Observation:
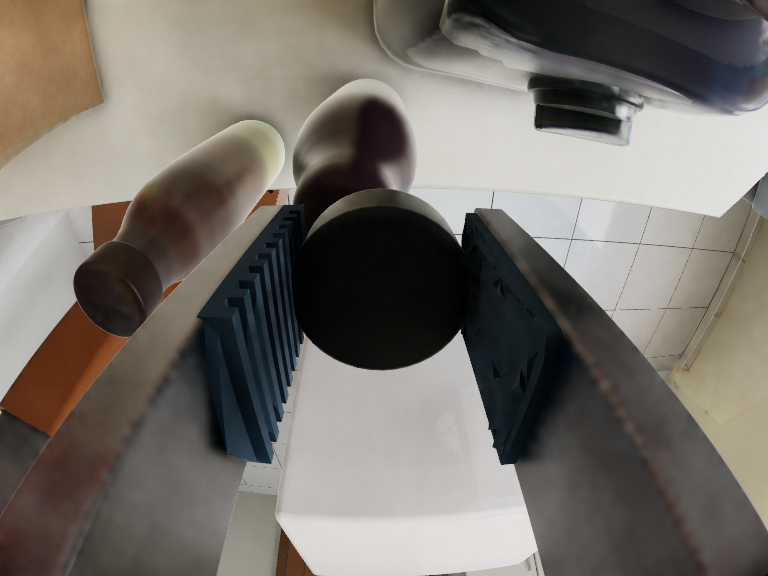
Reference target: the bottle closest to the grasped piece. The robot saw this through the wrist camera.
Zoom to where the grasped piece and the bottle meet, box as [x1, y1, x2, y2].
[240, 120, 520, 400]
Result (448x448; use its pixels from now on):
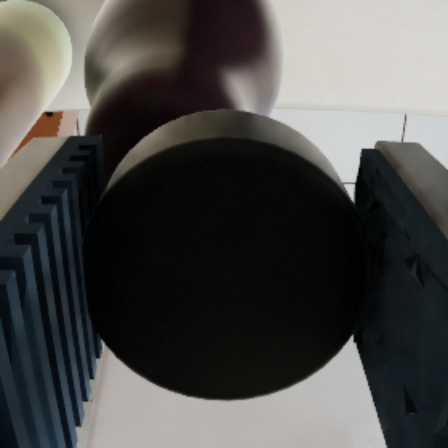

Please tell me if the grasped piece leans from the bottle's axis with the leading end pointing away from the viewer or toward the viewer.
away

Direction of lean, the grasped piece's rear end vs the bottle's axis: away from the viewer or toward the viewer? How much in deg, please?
8° toward

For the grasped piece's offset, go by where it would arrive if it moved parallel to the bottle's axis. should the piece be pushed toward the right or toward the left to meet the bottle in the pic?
toward the left

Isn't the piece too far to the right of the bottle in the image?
Yes

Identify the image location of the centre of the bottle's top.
(160, 167)

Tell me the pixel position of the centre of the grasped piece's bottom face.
(225, 230)

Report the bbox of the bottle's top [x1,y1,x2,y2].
[92, 101, 230, 226]

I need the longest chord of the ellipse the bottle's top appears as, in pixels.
139

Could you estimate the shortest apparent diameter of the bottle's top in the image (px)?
123

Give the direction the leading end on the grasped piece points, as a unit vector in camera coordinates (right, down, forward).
[-0.01, -0.45, 0.89]

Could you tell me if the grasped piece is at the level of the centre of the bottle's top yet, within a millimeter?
no

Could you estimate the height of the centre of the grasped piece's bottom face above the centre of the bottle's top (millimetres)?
17.9

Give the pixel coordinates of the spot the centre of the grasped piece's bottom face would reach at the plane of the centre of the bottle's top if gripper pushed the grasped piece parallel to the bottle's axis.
(225, 169)
